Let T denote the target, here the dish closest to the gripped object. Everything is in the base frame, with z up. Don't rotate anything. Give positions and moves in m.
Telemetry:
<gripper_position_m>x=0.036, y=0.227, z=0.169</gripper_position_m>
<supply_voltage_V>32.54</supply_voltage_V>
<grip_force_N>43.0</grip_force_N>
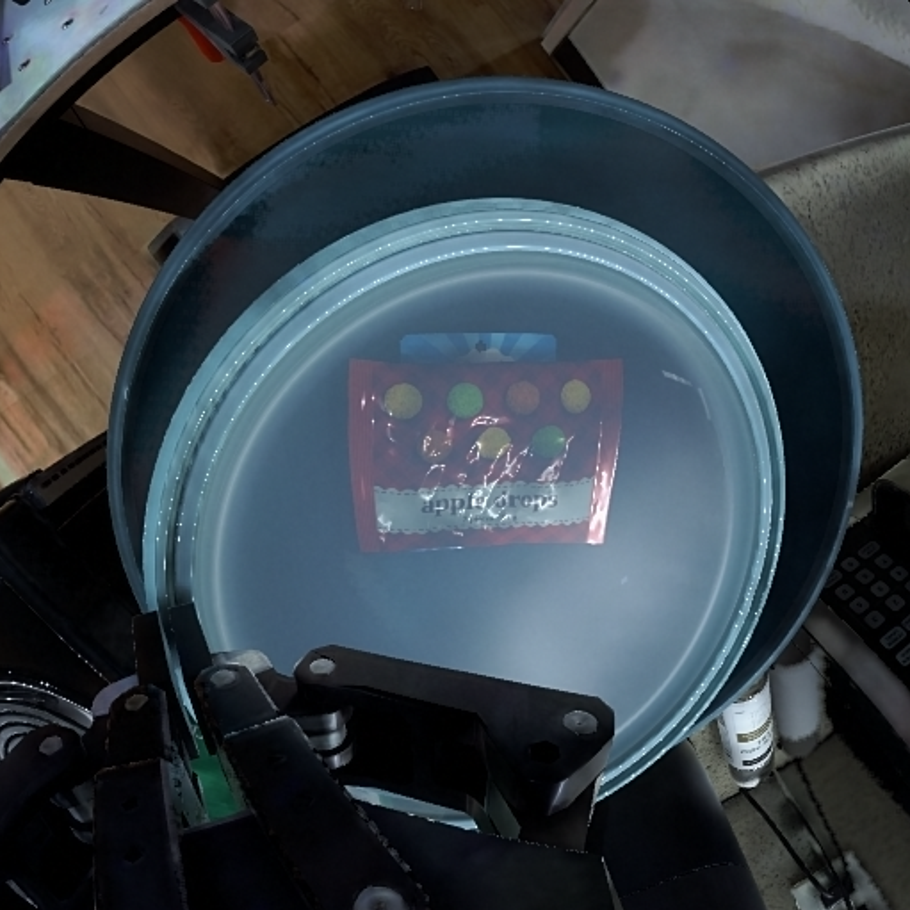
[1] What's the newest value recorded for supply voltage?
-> 32.54 V

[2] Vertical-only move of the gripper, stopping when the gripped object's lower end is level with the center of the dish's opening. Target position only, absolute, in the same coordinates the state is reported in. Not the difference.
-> x=0.036, y=0.227, z=0.151
